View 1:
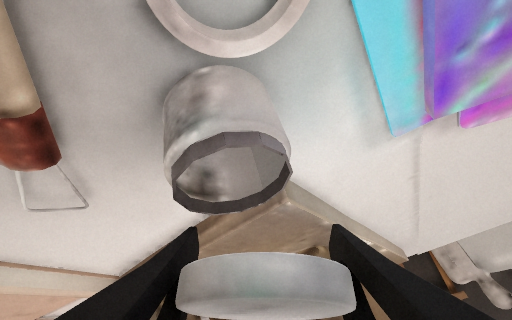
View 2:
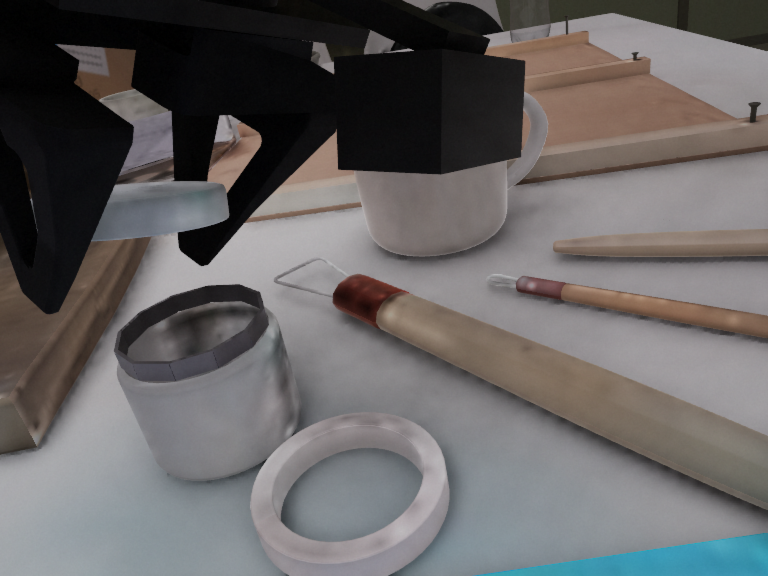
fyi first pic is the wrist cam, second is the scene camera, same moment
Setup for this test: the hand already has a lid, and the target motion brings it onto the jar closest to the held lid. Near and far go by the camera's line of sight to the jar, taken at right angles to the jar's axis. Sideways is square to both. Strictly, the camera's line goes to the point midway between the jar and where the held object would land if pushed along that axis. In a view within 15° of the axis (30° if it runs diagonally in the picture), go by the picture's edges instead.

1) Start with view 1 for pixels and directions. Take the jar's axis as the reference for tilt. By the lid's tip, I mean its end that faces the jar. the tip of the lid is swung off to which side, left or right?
right
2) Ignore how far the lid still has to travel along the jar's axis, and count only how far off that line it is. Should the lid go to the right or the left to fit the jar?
It should go to the left.
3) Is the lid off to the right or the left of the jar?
It's off to the right.
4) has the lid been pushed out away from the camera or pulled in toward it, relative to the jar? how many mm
pushed out away from the camera, 5 mm
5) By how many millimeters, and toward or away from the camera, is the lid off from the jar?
5 mm away from the camera.
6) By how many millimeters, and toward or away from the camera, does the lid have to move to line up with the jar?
5 mm toward the camera.
